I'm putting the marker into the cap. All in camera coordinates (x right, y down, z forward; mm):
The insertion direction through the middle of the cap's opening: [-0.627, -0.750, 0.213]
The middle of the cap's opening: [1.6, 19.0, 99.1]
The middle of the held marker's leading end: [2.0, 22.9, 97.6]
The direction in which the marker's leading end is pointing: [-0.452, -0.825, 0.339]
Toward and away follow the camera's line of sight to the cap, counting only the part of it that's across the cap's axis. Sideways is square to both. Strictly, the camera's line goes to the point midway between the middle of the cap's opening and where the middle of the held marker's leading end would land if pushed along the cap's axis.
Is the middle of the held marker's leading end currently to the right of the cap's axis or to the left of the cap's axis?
left

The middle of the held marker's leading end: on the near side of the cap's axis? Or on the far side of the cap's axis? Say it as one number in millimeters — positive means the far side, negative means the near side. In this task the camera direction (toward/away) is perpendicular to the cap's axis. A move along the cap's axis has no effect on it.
-0.5

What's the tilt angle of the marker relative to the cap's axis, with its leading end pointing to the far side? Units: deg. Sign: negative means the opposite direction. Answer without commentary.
+7

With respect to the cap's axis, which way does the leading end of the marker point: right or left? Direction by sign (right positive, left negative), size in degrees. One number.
+11
